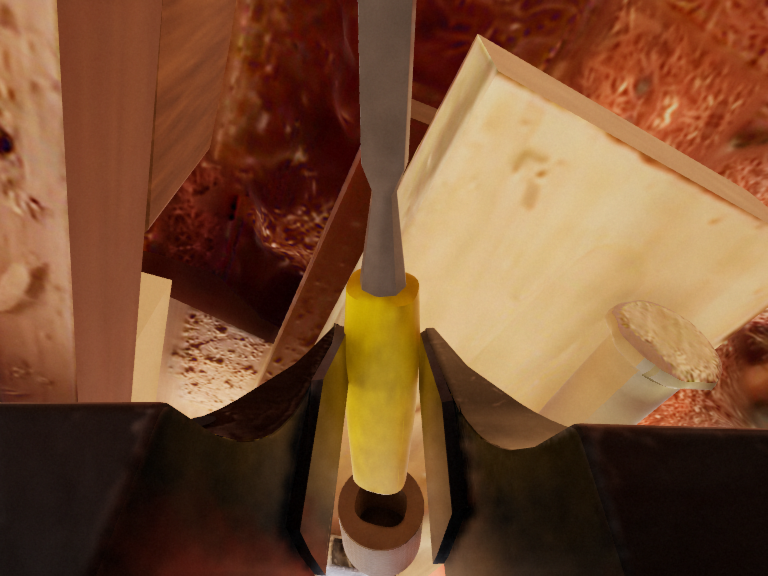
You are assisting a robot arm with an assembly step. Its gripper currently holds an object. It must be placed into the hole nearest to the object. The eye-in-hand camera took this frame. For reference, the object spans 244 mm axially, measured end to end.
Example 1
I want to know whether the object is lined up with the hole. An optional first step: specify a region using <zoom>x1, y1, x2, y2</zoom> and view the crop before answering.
<zoom>260, 306, 530, 576</zoom>
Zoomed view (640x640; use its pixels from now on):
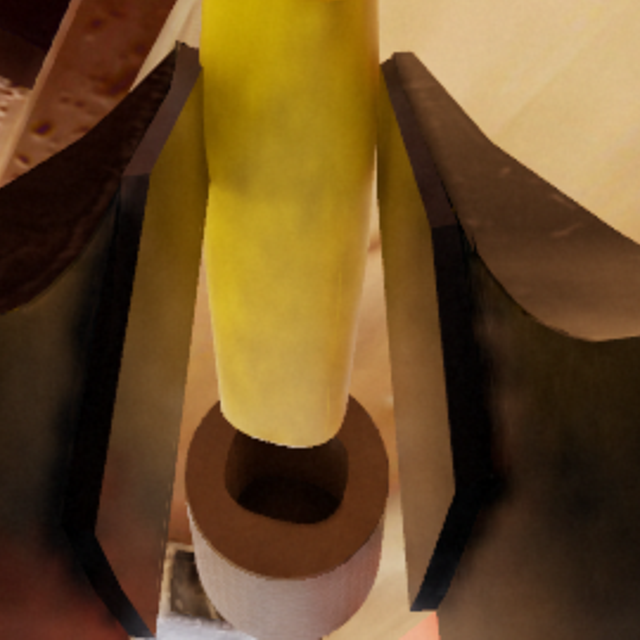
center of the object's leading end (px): (284, 409)
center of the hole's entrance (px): (286, 468)
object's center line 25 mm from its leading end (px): (285, 338)
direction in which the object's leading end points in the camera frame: [-0.01, 0.76, 0.65]
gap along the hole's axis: 38.1 mm
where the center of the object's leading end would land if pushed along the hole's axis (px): (286, 498)
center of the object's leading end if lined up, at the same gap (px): (284, 377)

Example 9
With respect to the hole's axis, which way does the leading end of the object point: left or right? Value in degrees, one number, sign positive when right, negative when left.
-1

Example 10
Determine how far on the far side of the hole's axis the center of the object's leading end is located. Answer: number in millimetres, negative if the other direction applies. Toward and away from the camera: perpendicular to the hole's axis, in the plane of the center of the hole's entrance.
-6.3

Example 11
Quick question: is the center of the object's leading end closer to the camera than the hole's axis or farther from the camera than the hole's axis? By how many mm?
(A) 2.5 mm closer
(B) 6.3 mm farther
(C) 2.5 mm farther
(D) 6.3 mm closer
D
